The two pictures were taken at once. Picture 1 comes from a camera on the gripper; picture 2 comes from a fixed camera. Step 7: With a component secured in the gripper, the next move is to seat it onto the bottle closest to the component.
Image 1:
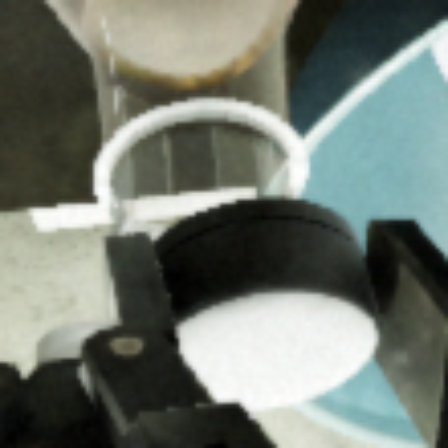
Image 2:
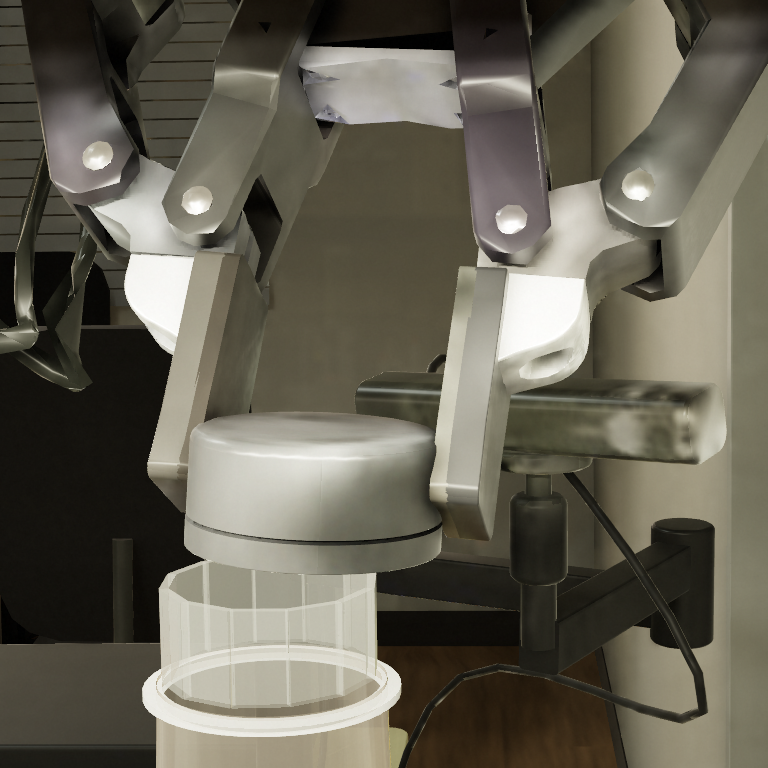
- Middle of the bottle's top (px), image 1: (204, 250)
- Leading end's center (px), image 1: (246, 268)
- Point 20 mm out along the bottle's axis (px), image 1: (212, 347)
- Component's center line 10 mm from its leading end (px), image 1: (256, 315)
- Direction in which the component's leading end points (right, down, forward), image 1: [-0.05, -0.79, 0.61]
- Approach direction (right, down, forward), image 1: [0.02, -0.81, 0.58]
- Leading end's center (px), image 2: (312, 547)
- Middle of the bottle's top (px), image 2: (268, 580)
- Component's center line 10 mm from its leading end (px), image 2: (316, 482)
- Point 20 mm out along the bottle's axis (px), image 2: (265, 449)
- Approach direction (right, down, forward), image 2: [0.02, 0.99, 0.15]
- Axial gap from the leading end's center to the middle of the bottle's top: 0.5 cm
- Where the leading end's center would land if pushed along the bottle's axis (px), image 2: (313, 579)
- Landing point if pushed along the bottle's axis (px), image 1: (243, 245)

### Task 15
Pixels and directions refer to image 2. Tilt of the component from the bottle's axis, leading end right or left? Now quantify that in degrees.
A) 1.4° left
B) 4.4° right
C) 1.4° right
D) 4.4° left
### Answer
D

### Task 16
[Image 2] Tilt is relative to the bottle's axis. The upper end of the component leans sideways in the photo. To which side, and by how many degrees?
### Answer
Right, 4.4°

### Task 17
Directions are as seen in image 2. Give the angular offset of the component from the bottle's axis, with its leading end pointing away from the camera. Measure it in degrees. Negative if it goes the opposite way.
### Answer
-1.0

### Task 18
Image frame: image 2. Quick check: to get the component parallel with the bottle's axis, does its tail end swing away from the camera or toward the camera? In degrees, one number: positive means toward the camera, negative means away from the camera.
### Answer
1.0

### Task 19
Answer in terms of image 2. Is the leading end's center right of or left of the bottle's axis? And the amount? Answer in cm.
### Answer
Right, 0.7 cm

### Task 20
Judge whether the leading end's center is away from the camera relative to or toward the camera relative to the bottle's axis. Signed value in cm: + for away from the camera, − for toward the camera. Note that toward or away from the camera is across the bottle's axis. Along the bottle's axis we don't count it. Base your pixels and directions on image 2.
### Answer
-0.1
